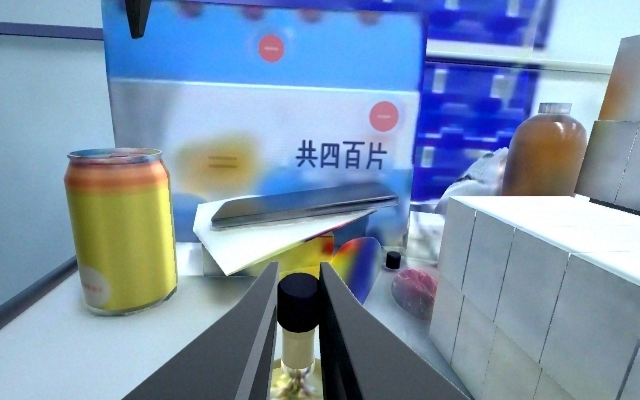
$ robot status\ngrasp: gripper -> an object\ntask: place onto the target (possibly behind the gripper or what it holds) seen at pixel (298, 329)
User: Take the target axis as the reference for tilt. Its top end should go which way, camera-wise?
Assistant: Away from the camera.
